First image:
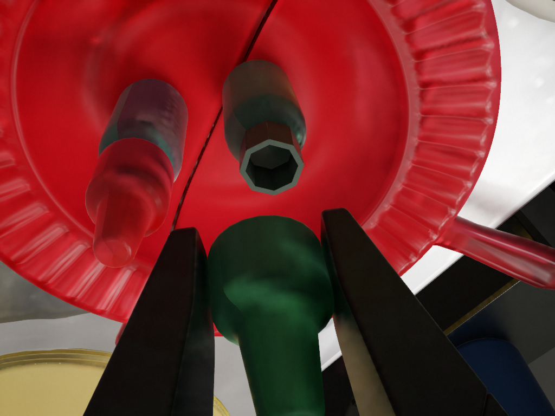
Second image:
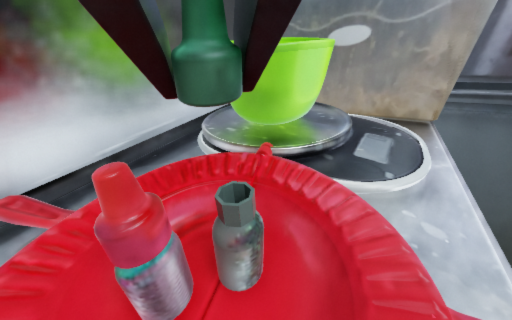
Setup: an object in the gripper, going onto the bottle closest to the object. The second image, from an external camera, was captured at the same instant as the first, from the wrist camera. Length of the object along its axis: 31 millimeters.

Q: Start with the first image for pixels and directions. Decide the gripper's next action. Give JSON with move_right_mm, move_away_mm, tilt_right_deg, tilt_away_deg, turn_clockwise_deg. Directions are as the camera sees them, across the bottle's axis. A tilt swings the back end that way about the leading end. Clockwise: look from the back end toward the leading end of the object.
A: {"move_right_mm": 3.2, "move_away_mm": 3.7, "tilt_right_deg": -1, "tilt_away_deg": -6, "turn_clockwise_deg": 0}
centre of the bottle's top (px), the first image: [271, 168]
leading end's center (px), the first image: [264, 254]
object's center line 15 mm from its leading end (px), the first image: [271, 324]
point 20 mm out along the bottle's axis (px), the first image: [277, 214]
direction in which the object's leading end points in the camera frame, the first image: [-0.09, -0.65, 0.75]
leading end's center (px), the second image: [211, 96]
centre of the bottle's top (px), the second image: [234, 192]
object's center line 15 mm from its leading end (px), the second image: [203, 43]
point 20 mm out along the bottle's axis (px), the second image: [228, 147]
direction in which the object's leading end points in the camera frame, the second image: [0.01, 0.81, 0.58]
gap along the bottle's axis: 36.8 mm
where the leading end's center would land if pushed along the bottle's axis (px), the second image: [225, 188]
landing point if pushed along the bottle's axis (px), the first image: [257, 156]
